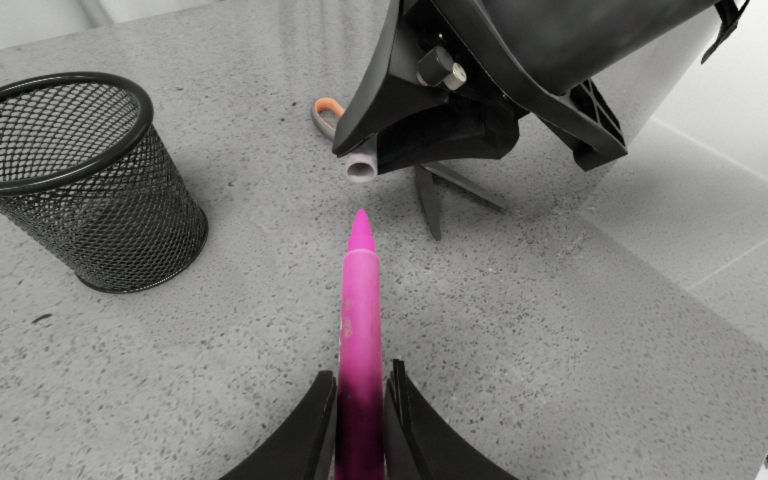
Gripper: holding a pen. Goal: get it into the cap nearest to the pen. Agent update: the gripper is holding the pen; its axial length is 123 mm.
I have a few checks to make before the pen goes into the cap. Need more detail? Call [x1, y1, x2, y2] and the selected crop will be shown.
[290, 110, 440, 260]
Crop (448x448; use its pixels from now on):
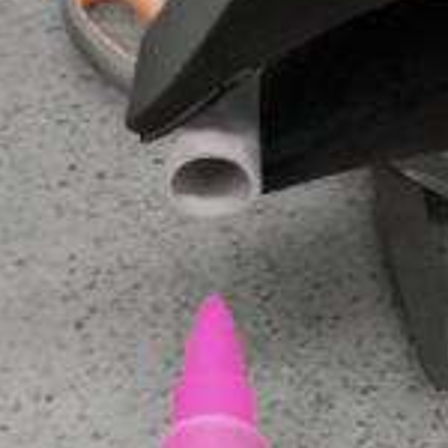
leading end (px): [213, 297]
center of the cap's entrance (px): [211, 185]
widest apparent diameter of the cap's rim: 80 px
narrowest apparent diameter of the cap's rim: 57 px
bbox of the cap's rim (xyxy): [171, 156, 251, 213]
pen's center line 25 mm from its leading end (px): [212, 442]
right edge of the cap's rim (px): [252, 186]
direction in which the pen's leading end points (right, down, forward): [-0.03, -0.84, 0.54]
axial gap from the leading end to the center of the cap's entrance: 18 mm
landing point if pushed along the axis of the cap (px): [213, 208]
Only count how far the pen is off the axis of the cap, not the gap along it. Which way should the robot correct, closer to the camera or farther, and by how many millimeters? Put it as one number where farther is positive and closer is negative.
-5 mm
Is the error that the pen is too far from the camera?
Yes
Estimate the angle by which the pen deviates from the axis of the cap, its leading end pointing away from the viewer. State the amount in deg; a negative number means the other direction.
-1
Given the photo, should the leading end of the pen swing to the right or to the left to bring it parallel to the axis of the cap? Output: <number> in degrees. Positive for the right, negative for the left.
0
